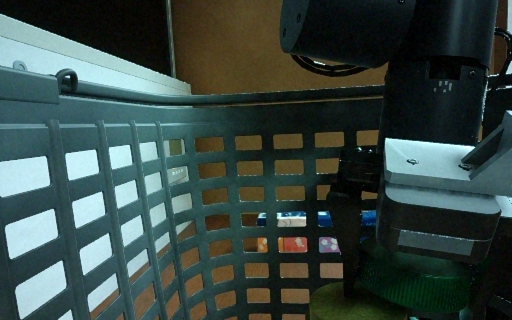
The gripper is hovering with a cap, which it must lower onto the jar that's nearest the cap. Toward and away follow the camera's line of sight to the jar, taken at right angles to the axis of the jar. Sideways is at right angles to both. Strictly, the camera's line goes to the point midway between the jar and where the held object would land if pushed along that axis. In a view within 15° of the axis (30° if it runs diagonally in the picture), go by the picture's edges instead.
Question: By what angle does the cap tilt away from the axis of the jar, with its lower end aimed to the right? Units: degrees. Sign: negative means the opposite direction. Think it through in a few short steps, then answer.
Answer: Lower end at x=408, y=283
10 mm back along its center line: x=410, y=268
If it were straight, that would be at x=407, y=268
The difference has a component of 2.5 px to the right
At about 1.72 px/mm, that's 2.5 / 1.72 = 1.5 mm
Its rear end leans asin(1.5 / 10) = 9° that way, so its lower end points to the left
=> -9
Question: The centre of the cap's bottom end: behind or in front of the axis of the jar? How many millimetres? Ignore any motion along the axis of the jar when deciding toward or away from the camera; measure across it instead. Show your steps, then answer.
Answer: Lower end at x=408, y=283, jar at x=356, y=302
Gap along the axis ≈ 8.4 mm
Pushed straight on, it lands at x=408, y=296
Its miss has a component of 12.4 px away from the viewer
Scale that way ≈ 0.77 px/mm
Offset = 12.4 / 0.77 = 16.1 mm
=> 16.1 mm behind
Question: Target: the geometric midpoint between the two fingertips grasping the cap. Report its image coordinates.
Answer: x=403, y=313
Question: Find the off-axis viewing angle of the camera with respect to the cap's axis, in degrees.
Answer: 68
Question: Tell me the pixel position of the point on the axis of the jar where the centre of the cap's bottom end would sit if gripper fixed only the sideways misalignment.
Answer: x=355, y=289
